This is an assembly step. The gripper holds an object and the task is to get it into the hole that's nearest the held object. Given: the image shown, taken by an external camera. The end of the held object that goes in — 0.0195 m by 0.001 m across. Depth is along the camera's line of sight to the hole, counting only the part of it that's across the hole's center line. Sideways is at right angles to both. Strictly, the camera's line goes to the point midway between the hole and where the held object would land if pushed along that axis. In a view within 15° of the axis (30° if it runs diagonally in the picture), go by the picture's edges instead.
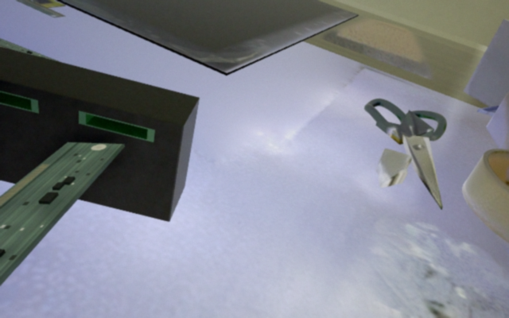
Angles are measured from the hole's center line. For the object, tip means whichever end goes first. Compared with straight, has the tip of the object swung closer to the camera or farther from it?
farther
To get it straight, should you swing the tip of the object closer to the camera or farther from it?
closer
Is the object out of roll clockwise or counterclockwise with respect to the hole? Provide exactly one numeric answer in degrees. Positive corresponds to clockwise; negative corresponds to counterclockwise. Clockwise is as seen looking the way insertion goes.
-13.0
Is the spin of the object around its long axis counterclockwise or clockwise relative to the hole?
counterclockwise
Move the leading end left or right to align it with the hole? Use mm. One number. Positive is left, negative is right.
-1.2
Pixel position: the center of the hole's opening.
[116, 126]
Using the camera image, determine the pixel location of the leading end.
[96, 144]
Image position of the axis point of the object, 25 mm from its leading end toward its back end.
[59, 179]
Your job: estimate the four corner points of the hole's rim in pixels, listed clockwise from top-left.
[85, 113], [147, 129], [146, 139], [85, 124]
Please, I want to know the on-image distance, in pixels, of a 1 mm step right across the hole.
2.9
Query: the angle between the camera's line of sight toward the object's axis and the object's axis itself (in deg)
33.5
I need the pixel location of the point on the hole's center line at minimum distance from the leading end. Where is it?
[101, 144]
